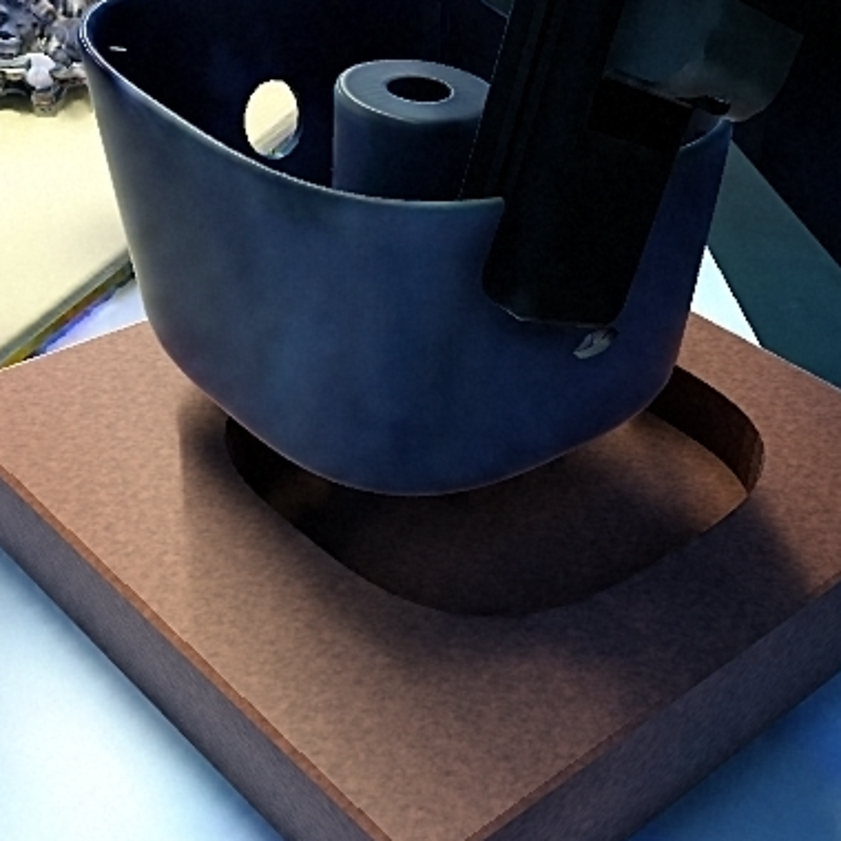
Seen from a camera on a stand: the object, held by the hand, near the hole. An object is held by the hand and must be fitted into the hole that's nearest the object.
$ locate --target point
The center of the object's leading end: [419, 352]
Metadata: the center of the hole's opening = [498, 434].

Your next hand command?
Swing the object's rear end 4 degrees left, pivoting on its bottom. Shift the object 13.5 mm right and 7.9 mm towards the camera. Then guide it straight in.

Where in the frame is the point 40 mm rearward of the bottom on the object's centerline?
[418, 88]

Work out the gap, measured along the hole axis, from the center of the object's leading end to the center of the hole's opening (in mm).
10.9 mm

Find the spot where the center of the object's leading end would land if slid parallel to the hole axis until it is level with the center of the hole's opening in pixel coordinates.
[423, 409]

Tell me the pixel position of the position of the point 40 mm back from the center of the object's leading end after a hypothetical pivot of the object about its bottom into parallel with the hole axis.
[400, 85]
